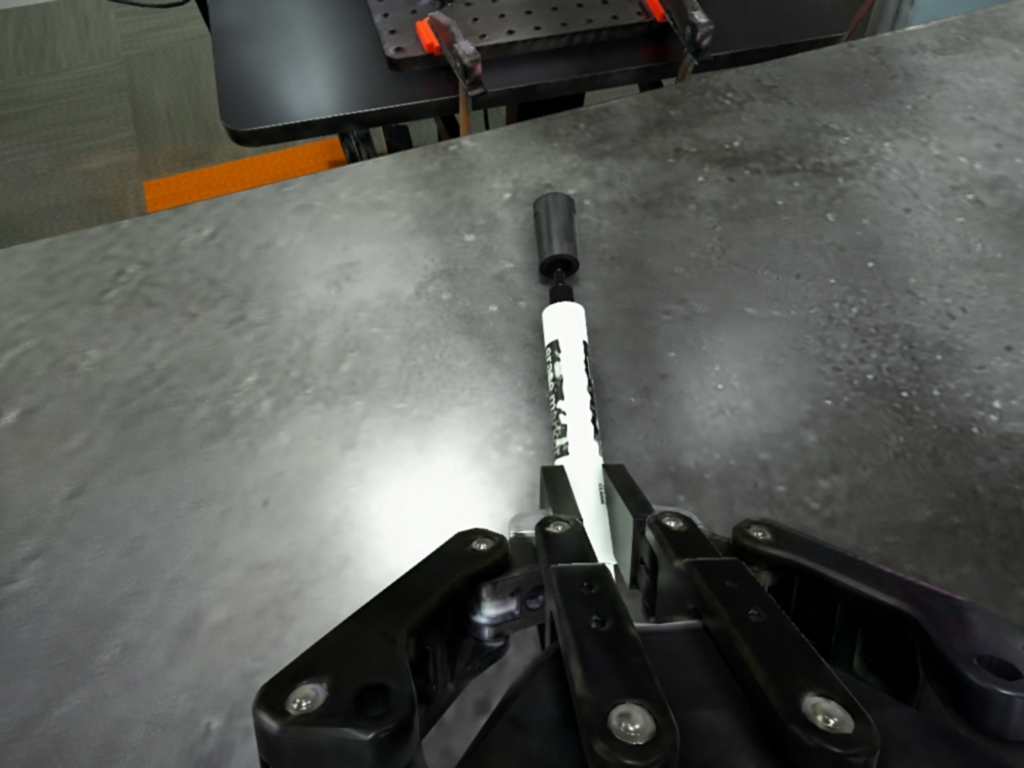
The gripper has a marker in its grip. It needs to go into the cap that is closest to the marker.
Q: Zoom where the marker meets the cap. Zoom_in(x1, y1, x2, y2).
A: zoom_in(500, 210, 610, 320)
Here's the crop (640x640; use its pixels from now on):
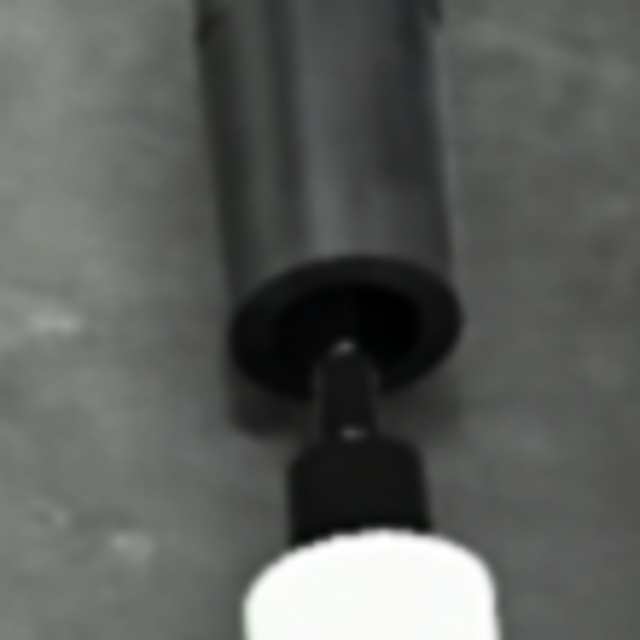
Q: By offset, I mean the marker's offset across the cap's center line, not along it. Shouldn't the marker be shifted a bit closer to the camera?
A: No
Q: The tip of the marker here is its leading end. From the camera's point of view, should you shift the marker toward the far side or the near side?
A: The far side
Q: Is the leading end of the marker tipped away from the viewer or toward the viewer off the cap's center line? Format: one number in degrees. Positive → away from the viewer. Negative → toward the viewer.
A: 0
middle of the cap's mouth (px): (345, 331)
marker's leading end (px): (340, 344)
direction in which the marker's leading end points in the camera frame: [-0.04, -0.90, 0.43]
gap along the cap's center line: 2.2 mm
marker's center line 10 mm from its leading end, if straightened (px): (352, 465)
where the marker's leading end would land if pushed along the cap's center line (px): (338, 317)
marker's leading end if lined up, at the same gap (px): (348, 357)
